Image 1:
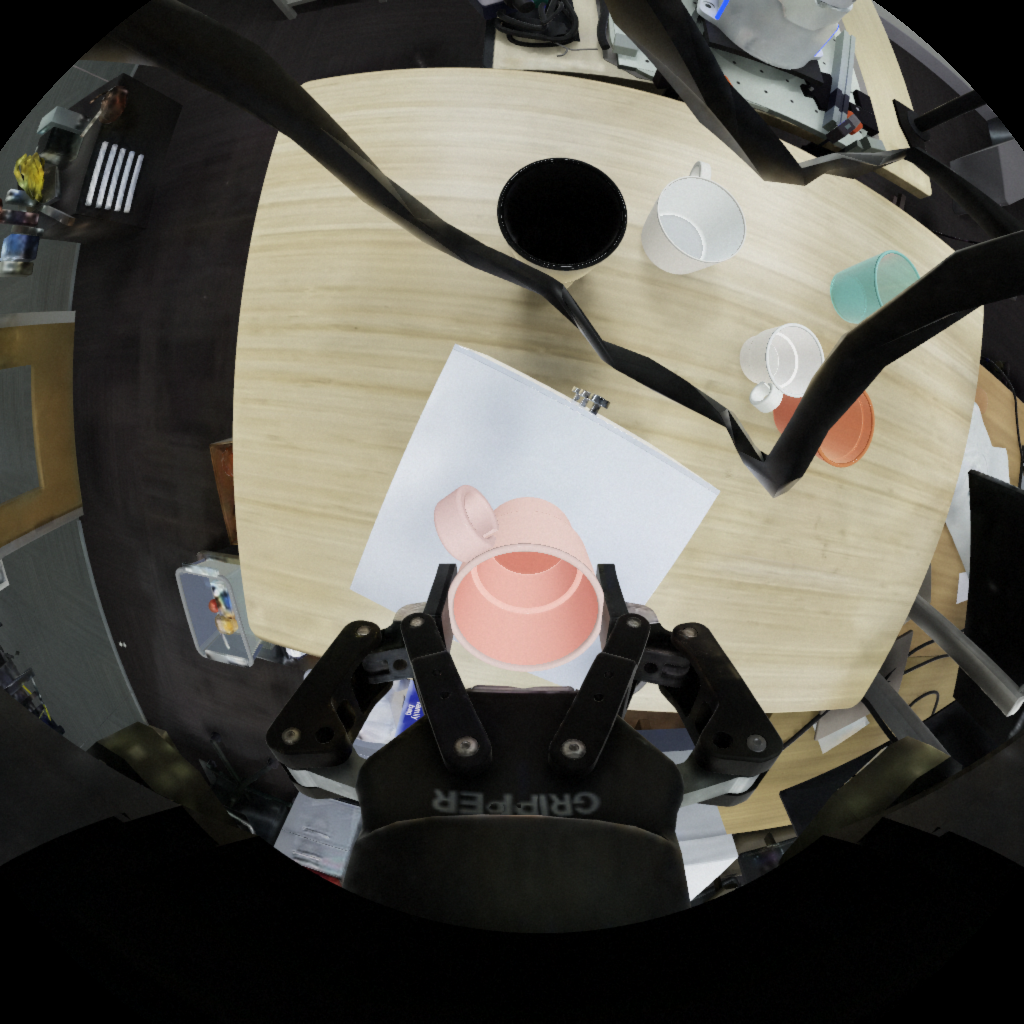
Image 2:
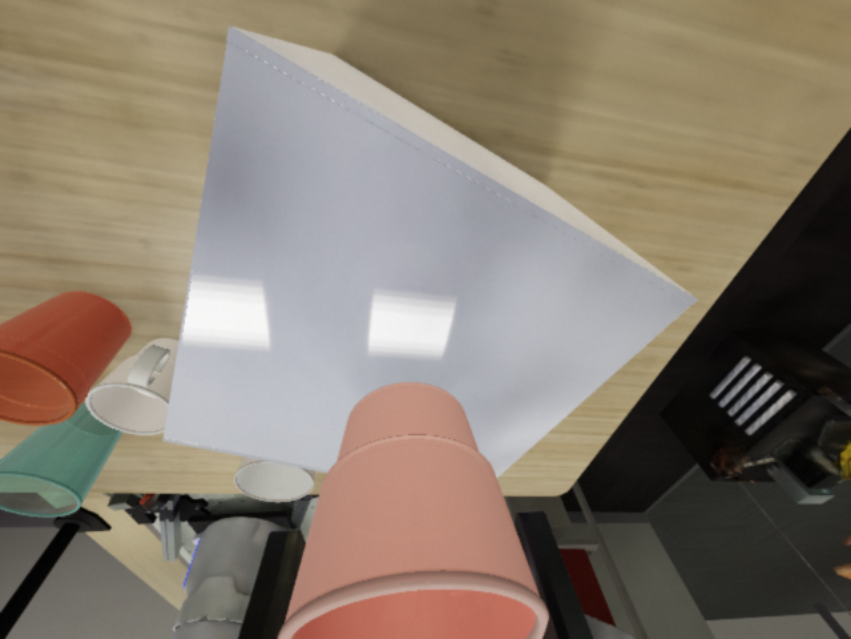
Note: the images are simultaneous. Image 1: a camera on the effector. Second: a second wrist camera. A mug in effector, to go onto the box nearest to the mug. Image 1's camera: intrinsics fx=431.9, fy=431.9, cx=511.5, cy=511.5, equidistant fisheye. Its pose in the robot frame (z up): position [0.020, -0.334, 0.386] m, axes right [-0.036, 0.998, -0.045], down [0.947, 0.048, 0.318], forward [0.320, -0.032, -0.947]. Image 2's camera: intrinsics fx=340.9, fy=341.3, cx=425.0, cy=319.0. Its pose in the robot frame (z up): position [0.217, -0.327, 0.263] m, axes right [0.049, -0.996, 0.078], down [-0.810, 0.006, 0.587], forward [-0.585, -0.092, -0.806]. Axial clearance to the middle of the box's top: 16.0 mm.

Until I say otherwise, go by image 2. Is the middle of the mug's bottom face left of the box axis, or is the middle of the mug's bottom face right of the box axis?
left
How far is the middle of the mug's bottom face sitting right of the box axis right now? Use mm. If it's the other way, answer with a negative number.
-1.1
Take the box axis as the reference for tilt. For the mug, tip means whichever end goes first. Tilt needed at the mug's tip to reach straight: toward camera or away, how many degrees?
Toward, 5.4°
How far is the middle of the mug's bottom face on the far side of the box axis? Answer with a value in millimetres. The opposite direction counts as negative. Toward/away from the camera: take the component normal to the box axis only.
10.9
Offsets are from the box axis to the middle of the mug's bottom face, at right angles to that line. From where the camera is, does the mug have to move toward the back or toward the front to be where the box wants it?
front
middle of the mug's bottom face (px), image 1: (527, 537)
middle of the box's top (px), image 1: (526, 545)
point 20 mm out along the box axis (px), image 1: (525, 559)
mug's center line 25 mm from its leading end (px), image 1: (527, 562)
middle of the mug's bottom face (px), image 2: (407, 425)
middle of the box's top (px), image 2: (407, 376)
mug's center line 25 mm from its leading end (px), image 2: (410, 483)
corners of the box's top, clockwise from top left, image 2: (227, 23), (699, 299), (471, 501), (161, 441)
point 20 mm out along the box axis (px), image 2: (409, 415)
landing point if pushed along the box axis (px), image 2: (406, 394)
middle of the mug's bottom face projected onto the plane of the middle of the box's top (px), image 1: (528, 526)
